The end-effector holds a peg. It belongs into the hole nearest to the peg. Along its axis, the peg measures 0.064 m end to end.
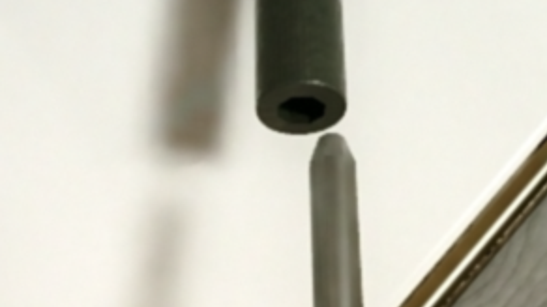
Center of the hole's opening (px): (301, 110)
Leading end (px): (330, 138)
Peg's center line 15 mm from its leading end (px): (334, 225)
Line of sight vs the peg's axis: 58°
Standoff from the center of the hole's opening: 10.4 mm
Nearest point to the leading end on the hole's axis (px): (302, 165)
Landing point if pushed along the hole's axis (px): (328, 80)

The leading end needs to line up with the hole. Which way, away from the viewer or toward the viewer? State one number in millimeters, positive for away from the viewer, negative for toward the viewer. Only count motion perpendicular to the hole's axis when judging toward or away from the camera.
+7.9

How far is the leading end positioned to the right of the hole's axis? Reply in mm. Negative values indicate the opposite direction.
+4.6

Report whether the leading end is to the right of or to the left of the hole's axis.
Right
